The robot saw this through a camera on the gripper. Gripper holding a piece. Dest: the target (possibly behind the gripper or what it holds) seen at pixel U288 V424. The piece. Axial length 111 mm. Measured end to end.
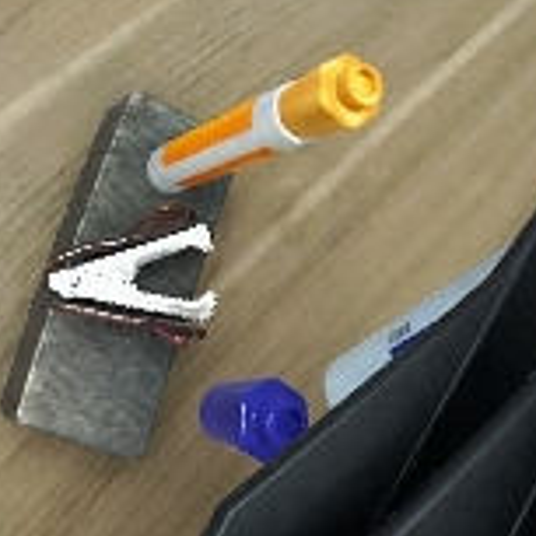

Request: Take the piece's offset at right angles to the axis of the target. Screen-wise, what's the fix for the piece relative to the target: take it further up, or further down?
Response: Take it further down on the screen.
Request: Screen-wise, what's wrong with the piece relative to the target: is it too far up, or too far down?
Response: It's too far up on the screen.
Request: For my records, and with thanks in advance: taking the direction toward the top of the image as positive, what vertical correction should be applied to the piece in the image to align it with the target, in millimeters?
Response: -6.2 mm
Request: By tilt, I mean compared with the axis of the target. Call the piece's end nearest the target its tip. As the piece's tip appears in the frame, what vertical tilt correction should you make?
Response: Tip tilted up
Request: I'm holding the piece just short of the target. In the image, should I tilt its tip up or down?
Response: Up
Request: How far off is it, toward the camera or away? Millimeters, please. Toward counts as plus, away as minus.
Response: +4.6 mm
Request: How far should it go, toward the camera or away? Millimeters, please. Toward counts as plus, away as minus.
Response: -4.6 mm
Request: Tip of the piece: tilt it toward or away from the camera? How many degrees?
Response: Away, 8°
